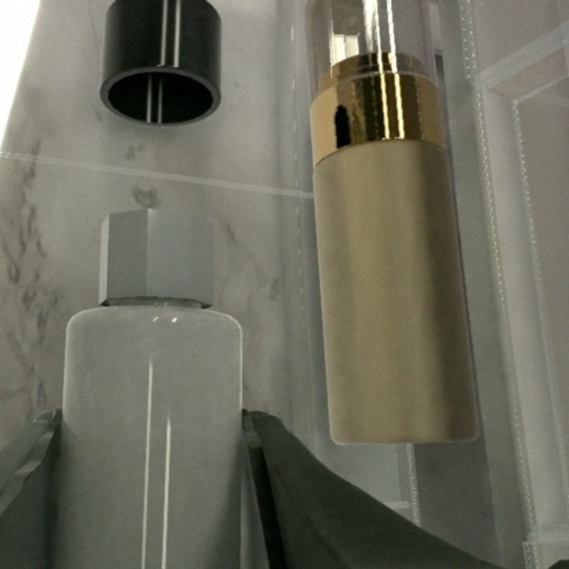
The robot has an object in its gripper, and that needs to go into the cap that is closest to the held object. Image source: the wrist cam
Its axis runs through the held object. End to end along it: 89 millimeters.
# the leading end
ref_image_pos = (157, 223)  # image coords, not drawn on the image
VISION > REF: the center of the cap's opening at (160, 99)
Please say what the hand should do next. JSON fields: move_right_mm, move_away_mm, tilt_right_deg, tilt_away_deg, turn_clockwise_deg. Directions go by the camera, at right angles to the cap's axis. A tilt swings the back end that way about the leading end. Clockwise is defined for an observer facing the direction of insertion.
{"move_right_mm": -0.3, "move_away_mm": 12.8, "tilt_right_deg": -1, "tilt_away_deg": -4, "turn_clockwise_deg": 0}
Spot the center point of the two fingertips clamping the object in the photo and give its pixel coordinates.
(150, 408)
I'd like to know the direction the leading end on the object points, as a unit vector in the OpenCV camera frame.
[0.02, -0.98, 0.17]
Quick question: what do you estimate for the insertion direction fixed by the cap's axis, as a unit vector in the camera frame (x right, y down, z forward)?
[0.02, -0.97, 0.24]
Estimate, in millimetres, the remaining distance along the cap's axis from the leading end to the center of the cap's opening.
34.3 mm
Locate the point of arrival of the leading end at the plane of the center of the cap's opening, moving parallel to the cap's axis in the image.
(162, 69)
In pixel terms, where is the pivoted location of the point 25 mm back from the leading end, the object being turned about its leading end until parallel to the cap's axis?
(153, 346)
